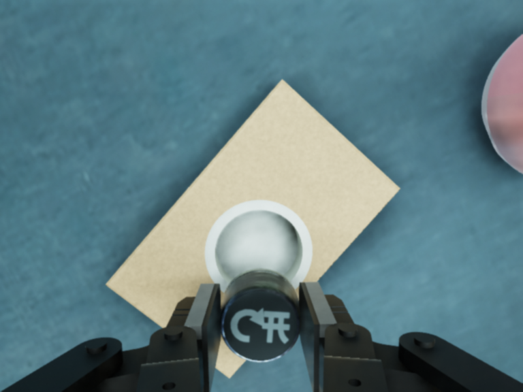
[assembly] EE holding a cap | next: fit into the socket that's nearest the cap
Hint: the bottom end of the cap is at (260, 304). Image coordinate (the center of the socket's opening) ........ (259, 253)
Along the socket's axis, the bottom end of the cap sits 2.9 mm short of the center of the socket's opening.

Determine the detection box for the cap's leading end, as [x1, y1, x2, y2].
[222, 267, 298, 340]
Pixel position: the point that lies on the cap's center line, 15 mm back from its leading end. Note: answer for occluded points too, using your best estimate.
(260, 321)
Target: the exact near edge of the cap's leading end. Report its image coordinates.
(252, 268)
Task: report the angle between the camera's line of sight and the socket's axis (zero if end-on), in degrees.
16.8 deg
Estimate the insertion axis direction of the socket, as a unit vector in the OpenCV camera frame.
[-0.08, -0.15, 0.99]
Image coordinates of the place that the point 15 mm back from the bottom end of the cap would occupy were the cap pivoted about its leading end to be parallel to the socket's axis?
(263, 321)
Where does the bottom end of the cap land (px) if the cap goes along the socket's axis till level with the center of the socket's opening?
(259, 301)
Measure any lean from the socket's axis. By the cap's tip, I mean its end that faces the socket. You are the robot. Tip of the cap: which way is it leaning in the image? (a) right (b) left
a
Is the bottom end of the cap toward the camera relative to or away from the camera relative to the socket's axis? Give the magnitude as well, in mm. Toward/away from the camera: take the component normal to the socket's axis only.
away, 20.1 mm
